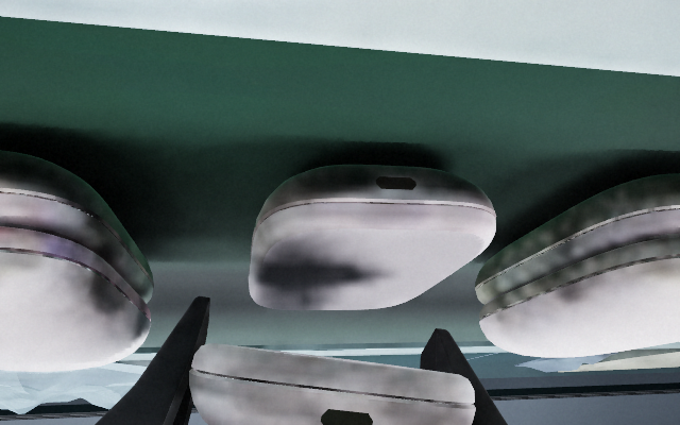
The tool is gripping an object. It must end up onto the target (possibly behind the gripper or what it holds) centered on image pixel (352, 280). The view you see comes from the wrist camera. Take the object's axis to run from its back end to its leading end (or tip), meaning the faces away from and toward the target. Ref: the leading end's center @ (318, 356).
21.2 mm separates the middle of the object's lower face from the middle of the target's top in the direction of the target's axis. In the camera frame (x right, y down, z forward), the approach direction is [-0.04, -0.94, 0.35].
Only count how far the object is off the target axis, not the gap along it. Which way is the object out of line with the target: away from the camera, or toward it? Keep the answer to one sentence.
It is out of line toward the camera.
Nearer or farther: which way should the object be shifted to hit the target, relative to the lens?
Farther
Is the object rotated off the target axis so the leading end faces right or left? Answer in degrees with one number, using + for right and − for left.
+9
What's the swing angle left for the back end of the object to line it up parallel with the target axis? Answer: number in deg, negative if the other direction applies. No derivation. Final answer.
-9
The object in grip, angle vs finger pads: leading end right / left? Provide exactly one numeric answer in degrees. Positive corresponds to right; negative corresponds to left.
0
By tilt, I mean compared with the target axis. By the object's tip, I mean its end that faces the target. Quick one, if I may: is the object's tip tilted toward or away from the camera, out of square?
Toward
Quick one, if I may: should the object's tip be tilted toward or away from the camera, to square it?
Away
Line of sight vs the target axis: 77°
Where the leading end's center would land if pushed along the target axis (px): (316, 274)
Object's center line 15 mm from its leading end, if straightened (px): (320, 420)
